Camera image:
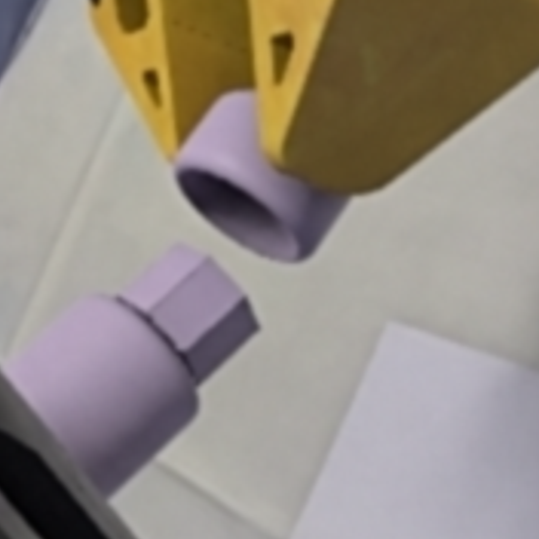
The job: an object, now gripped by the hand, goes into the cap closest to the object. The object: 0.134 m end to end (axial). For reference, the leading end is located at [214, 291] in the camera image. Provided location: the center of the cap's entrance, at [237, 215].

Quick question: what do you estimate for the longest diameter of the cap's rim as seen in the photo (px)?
144
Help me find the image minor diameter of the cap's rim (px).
47
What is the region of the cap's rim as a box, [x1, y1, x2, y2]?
[178, 168, 298, 260]
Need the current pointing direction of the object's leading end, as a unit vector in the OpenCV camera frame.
[0.72, -0.67, 0.18]
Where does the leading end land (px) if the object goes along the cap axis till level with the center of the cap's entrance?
[245, 247]
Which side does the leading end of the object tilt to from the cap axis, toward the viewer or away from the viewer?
Away
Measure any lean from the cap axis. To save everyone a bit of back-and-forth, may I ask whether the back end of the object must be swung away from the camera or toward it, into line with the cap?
Away
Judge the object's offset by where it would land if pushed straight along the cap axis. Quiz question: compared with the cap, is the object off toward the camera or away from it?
Away from it
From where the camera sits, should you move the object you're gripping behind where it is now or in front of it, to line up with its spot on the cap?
In front
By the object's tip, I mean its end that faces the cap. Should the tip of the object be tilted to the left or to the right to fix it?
The tip should be tilted to the left.
